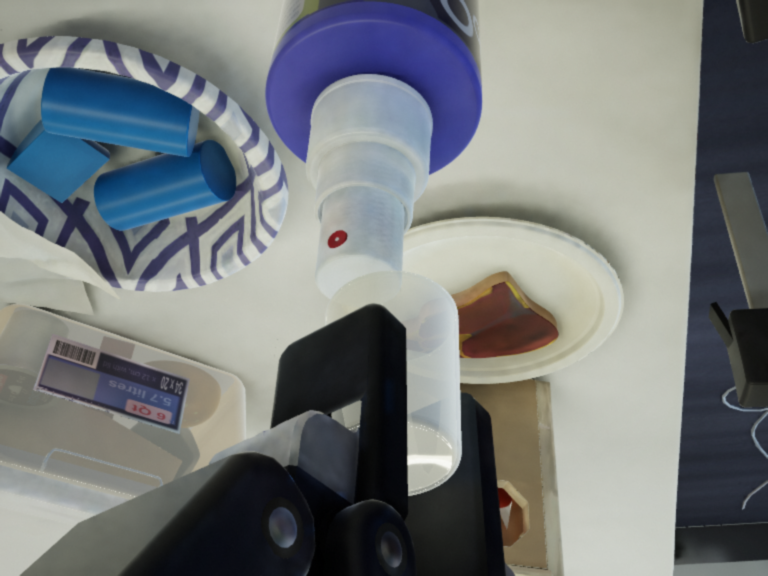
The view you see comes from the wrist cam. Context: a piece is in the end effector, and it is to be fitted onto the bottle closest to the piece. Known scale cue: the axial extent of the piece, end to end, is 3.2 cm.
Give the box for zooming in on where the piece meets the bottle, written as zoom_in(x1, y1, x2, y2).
zoom_in(270, 160, 530, 420)
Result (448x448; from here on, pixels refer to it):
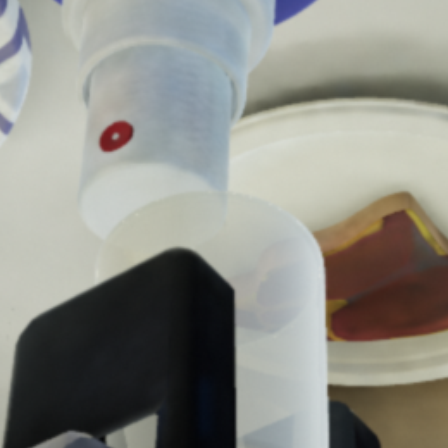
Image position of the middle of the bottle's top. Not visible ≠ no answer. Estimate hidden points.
(151, 212)
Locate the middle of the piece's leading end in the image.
(209, 275)
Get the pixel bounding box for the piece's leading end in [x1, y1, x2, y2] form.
[95, 189, 324, 352]
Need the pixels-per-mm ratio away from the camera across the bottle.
5.3
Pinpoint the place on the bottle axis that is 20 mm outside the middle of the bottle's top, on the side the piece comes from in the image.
(137, 360)
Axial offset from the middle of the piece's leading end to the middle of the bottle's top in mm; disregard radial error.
11.6 mm
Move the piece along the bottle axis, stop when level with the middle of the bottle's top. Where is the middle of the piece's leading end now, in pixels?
(214, 190)
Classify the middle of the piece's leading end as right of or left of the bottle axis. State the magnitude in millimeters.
6.9 mm right
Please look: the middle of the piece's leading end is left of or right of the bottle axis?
right
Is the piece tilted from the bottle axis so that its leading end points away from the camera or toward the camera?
away
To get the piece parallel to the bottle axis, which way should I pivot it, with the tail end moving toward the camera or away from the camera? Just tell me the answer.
away
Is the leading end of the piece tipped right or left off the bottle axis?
left
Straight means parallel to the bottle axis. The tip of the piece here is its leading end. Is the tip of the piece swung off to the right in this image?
No.
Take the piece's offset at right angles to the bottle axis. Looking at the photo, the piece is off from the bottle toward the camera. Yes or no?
Yes
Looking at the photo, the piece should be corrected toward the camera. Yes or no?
No
